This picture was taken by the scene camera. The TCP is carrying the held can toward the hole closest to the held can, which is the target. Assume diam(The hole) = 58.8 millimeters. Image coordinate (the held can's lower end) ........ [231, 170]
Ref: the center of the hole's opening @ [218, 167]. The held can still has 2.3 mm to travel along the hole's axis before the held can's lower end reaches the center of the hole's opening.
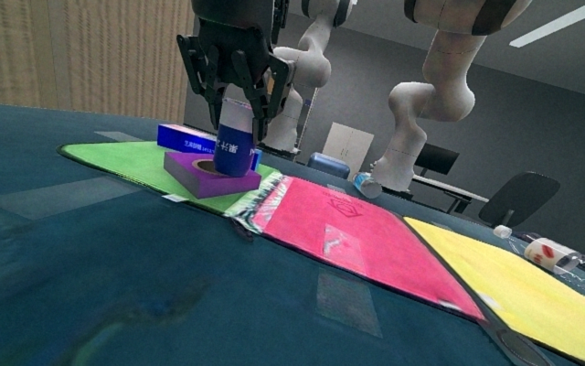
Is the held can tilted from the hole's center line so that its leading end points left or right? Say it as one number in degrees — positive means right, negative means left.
-0.3

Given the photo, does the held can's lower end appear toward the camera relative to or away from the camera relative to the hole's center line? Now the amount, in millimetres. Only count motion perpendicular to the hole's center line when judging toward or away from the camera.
Can't tell exactly from this view: probably between 28.0 mm toward and 7.0 mm toward. I'd look again from closer, or from another side.

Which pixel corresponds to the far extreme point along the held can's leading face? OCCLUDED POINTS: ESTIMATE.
[231, 166]

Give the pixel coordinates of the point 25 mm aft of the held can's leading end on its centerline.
[234, 155]

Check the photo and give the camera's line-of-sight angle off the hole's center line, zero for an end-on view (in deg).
71.9

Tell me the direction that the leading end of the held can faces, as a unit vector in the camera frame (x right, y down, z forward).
[-0.29, 0.91, 0.29]

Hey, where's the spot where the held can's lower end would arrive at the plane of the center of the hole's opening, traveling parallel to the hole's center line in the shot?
[230, 172]
